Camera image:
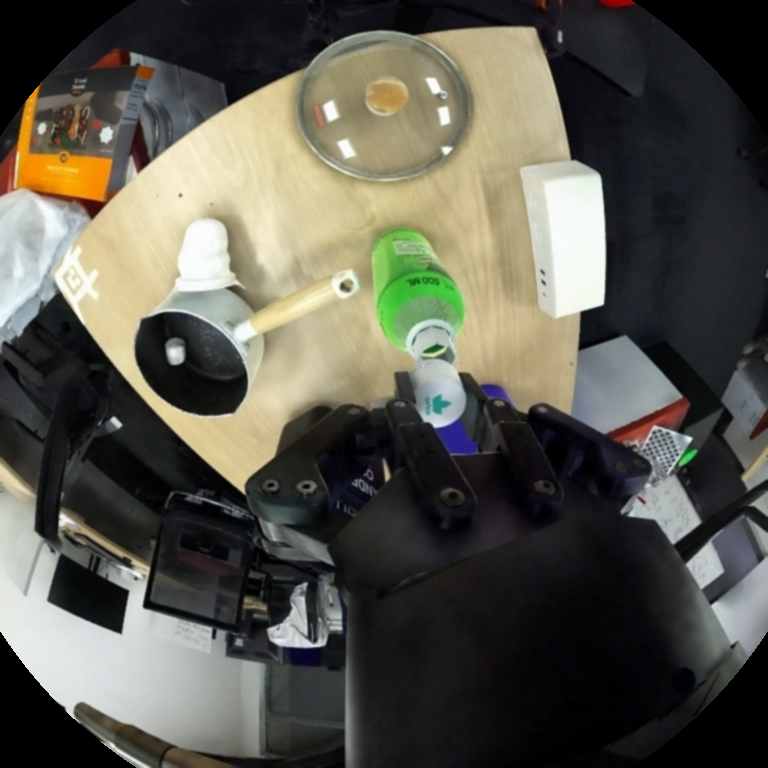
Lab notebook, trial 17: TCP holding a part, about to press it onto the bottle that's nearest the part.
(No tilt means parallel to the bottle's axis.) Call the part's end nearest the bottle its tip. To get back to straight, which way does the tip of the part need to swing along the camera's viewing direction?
Toward the camera

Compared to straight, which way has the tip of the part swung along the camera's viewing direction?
Away from the camera

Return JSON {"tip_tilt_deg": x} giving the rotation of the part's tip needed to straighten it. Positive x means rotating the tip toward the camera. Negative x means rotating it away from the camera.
{"tip_tilt_deg": 9}

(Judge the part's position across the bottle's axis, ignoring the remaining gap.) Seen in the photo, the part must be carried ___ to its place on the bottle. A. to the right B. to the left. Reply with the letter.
A
